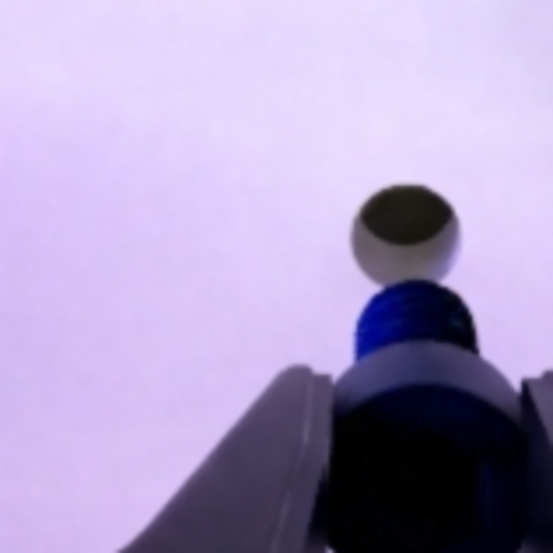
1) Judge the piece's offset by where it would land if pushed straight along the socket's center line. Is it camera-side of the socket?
Yes.

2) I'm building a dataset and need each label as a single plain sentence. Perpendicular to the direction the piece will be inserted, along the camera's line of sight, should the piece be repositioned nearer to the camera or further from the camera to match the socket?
It should be repositioned further from the camera.
